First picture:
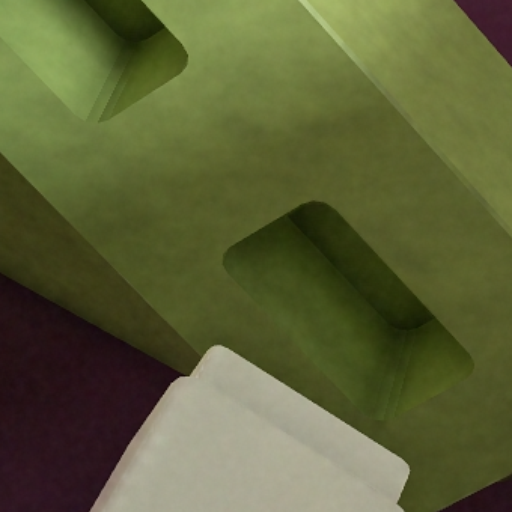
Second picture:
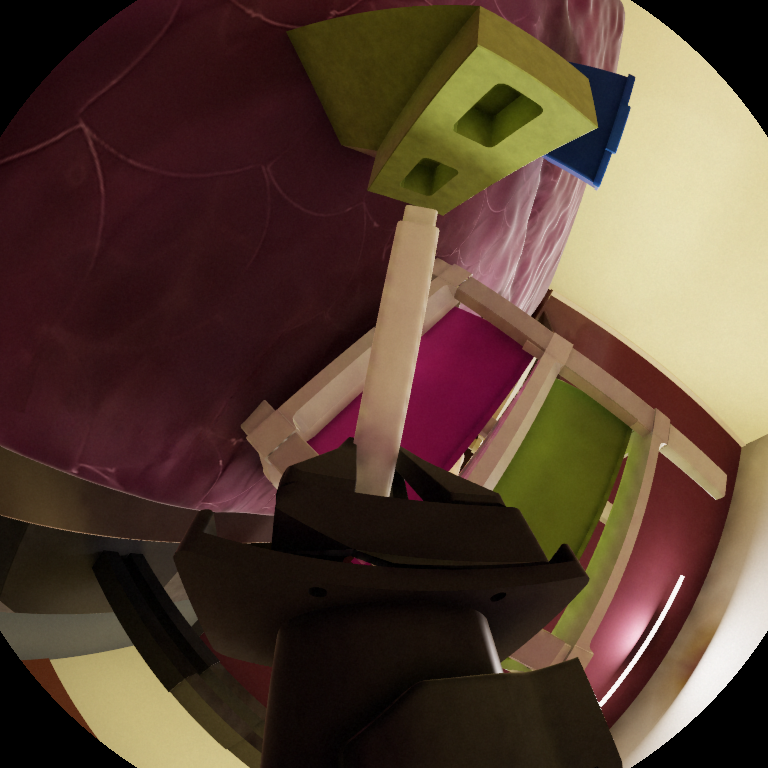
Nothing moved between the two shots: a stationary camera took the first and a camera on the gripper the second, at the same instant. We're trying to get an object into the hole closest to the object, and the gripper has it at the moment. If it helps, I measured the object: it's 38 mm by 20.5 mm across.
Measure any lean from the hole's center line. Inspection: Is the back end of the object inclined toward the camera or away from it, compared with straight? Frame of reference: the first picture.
The back end is inclined 2° toward the camera.
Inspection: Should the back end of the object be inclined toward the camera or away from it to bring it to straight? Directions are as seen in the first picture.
The back end should be inclined 2° away from the camera.
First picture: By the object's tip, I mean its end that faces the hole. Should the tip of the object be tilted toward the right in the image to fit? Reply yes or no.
no
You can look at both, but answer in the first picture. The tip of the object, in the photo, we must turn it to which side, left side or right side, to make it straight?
left
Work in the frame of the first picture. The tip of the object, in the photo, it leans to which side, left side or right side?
right
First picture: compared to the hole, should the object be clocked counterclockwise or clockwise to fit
clockwise
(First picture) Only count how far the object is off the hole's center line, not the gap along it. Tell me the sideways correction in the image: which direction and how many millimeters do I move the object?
Right, 3.0 mm
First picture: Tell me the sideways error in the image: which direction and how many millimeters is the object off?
Left, 3.0 mm
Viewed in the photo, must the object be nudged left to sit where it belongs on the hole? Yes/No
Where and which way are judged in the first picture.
No
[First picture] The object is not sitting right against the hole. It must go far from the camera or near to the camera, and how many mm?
Far from the camera, by 1.2 mm.
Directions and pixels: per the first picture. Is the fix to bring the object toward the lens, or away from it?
Away from the lens, 1.2 mm.
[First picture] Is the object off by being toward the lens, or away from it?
Toward the lens, 1.2 mm.
